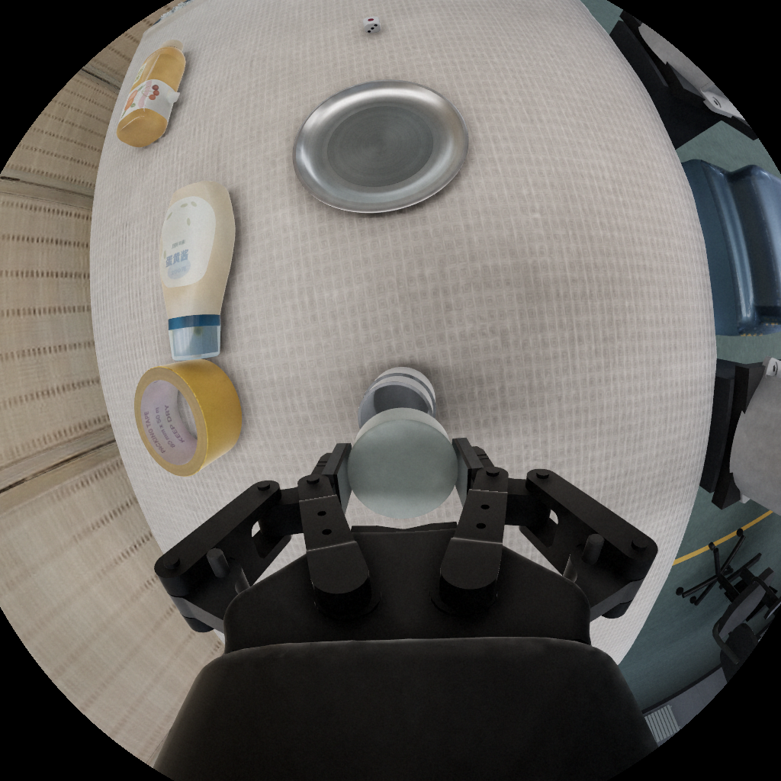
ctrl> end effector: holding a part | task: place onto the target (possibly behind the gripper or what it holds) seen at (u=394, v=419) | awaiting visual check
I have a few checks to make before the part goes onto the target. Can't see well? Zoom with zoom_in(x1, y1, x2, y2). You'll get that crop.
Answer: zoom_in(330, 350, 510, 530)
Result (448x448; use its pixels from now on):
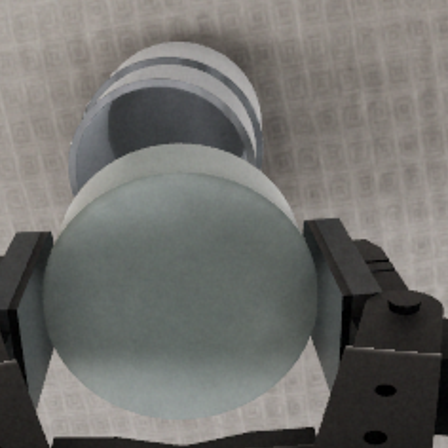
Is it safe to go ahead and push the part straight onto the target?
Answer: No. Swing the part's rear end 5.1° left and 2.1° farther from the camera, pivoting on its leading end. Shift the part 0.009 m left and 0.010 m closer to the camera. Then guide it straight on.
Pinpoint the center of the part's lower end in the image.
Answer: (179, 261)
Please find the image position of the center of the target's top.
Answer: (161, 172)
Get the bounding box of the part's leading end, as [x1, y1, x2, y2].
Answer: [57, 143, 300, 365]
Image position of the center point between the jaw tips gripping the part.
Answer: (180, 277)
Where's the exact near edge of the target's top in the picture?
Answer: (185, 81)
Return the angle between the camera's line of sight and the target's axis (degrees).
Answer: 18.1
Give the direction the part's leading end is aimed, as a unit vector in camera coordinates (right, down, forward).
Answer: [0.03, -0.19, 0.98]
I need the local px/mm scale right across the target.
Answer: 4.2
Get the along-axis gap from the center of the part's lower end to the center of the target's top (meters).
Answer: 0.024
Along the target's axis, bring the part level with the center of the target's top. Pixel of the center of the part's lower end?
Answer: (187, 221)
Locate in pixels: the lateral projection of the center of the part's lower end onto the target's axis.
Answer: (148, 206)
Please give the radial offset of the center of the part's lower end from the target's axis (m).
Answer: 0.014
